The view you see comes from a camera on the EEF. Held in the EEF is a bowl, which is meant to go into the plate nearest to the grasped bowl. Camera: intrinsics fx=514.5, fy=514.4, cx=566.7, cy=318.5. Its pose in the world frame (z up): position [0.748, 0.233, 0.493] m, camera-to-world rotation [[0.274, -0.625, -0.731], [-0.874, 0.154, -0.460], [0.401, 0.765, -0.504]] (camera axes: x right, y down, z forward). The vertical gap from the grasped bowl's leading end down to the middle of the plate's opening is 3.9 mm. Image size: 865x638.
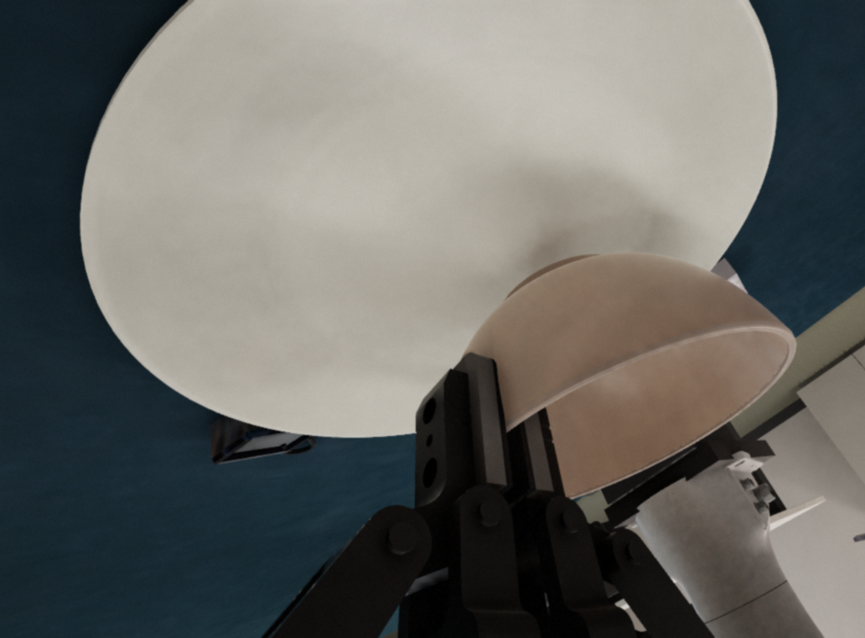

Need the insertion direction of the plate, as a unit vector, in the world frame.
[0.00, 0.00, -1.00]

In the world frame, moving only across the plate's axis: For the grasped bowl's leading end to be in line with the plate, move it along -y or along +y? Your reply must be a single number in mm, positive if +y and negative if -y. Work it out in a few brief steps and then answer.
Move right ≈ -15.4 mm, along [0.50, -0.86, 0.00]
Move to the far side ≈ -27.8 mm, along [-0.86, -0.50, 0.00]
y: -15.4 × -0.86 + -27.8 × -0.5 = 27.1 mm
=> 27.1

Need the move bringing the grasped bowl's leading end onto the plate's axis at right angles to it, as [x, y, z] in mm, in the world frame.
[16.3, 27.3, 0.0]

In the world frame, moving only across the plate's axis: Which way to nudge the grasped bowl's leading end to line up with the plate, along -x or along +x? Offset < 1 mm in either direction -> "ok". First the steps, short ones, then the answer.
Move right ≈ -15.4 mm, along [0.50, -0.86, 0.00]
Move to the far side ≈ -27.8 mm, along [-0.86, -0.50, 0.00]
x: -15.4 × 0.5 + -27.8 × -0.86 = 16.2 mm
=> +x

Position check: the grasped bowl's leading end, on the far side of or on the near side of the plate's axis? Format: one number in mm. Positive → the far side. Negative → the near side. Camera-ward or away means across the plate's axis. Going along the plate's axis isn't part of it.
27.8

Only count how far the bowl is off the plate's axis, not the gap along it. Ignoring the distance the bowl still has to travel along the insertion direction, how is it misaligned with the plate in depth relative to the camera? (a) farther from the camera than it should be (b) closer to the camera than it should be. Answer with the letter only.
a

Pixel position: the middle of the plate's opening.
x=501, y=275

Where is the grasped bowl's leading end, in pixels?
x=564, y=303

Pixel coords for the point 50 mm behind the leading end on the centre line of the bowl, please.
x=620, y=420

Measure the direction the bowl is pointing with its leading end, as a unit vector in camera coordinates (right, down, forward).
[-0.38, -0.79, 0.49]

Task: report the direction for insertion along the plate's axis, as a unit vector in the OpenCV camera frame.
[-0.40, -0.77, 0.50]

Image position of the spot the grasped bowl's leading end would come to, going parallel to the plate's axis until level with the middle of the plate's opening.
x=560, y=296

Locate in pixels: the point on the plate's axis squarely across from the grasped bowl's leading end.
x=505, y=283

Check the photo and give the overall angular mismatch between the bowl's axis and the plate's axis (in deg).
2°
